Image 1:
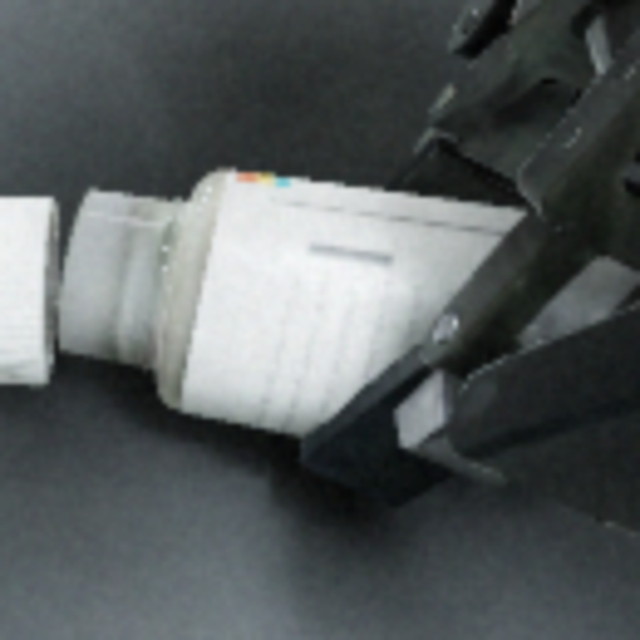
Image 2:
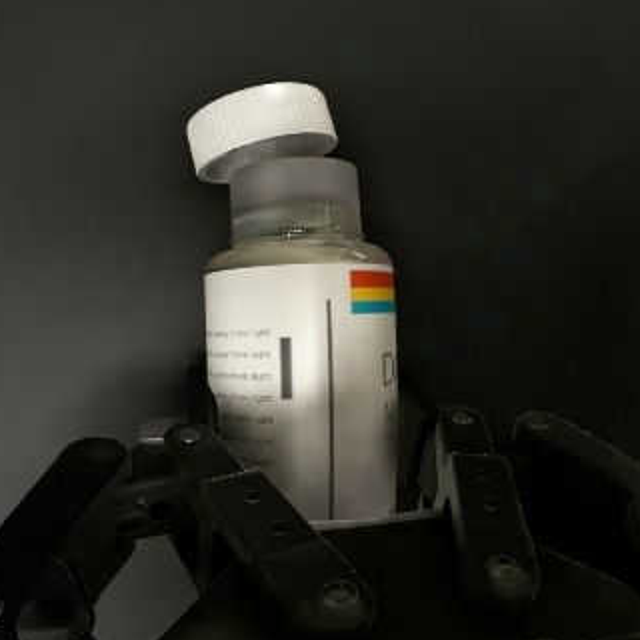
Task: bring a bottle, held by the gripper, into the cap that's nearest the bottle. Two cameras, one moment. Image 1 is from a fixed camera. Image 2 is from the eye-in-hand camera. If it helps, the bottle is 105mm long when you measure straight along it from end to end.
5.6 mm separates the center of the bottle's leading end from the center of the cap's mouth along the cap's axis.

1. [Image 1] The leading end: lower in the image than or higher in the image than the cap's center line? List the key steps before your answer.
Leading end at [78, 271], cap at [50, 292]
Gap along the axis ≈ 5.6 mm
Pushed straight in, it lands at [52, 271]
Its miss has a component of 21.5 px toward the top of the picture
Scale that way ≈ 4.66 px/mm
Offset = 21.5 / 4.66 = 4.6 mm
=> Higher
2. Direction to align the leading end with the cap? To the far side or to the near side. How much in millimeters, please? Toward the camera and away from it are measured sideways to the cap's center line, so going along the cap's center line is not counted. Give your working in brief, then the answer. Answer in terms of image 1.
Image 1: leading end at [78, 271], cap at [50, 292]
Image 2: leading end at [293, 174], cap at [267, 160]
Let g be the gap along the axis, d the offset away from image 1's camera, and s the offset downward in image 1
s ≈ -4.6 mm
In image 1 it looks 5.8 mm out along the axis: 1.0 g + 0.08 d = 5.8
In image 2 it looks 5.7 mm across the axis (right is positive): 0.55 d - 0.84 s = 5.7
Solving: g = 5.5 mm, d = 3.3 mm
=> Near side, 3.3 mm
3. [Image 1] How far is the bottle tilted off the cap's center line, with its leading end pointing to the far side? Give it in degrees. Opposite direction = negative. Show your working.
If it were straight, the bottle would be seen about 87° from end-on
It's seen about 81° from end-on
Its rear end leans 87 - 81 = 6° to the near side, so its leading end points to the far side
=> 6
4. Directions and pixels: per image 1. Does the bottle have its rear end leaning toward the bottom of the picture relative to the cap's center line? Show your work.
Leading end at [78, 271]
50 mm back along its center line: [320, 313]
If it were straight, that would be at [320, 277]
The difference has a component of 36.0 px toward the bottom of the picture
At about 4.92 px/mm, that's 36.0 / 4.92 = 7.3 mm
Its rear end leans asin(7.3 / 50) = 8° that way, so its leading end points toward the top of the picture
=> Yes
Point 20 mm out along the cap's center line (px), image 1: [145, 295]
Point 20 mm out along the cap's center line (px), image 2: [285, 230]
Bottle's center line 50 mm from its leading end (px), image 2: [301, 360]
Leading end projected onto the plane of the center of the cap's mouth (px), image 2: [287, 155]
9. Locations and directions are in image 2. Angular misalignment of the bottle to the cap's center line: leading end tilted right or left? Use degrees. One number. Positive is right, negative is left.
11
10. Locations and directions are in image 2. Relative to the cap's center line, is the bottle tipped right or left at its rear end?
Left
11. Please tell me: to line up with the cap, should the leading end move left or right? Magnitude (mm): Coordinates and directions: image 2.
Left, 5.6 mm
